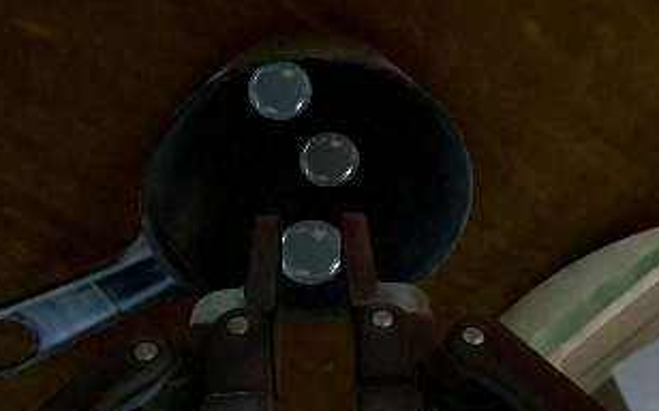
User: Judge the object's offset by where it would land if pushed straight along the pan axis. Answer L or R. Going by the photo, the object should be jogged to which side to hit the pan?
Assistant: L
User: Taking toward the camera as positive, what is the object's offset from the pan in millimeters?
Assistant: -10.1 mm
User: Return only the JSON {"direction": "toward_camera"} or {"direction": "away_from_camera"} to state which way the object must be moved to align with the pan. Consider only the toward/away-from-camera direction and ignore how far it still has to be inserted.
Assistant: {"direction": "toward_camera"}
